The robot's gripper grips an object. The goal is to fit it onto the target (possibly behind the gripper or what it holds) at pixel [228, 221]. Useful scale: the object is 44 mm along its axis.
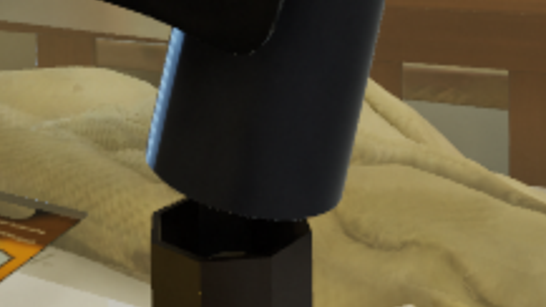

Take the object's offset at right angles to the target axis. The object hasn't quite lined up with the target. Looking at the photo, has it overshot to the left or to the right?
It has overshot to the right.
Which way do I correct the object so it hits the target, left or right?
left
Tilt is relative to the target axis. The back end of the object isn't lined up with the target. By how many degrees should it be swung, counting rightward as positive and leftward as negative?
-13°
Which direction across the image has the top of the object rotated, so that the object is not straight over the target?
Right
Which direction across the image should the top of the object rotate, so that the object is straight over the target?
Left
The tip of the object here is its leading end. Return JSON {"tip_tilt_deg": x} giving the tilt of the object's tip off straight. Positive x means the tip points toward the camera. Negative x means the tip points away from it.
{"tip_tilt_deg": -3}
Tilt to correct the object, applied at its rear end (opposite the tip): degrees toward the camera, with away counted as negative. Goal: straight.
-3°
